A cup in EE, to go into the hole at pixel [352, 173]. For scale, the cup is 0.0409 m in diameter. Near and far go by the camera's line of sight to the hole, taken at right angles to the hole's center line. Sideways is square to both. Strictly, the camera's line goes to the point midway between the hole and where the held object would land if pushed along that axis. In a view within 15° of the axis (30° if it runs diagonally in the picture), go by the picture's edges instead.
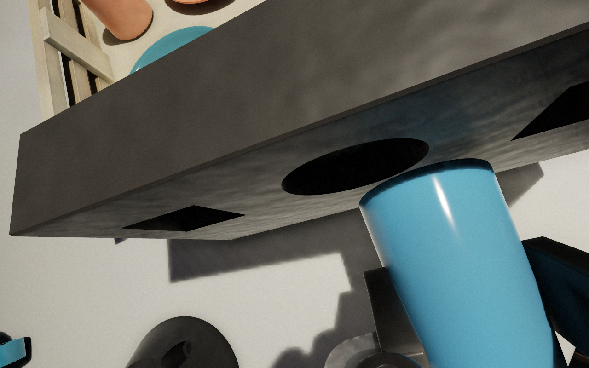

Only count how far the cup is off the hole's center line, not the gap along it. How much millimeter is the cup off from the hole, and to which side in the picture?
17.4 mm to the right

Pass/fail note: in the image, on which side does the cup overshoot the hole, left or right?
Right

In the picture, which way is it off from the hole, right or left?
right

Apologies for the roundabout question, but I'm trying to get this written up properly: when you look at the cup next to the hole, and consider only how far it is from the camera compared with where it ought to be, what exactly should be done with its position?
Move it closer to the camera

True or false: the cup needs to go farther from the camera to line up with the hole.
False

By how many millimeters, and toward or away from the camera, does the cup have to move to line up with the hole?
20.6 mm toward the camera.

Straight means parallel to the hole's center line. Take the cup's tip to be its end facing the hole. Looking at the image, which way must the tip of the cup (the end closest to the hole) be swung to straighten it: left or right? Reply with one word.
right

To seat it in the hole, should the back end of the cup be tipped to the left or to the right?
left

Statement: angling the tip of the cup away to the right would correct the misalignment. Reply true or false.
true

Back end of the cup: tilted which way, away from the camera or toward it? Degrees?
Toward the camera, 7°

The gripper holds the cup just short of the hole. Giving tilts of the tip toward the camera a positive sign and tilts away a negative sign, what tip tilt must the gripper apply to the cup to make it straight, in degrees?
+7°

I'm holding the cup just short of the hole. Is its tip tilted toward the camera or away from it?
Away from the camera.
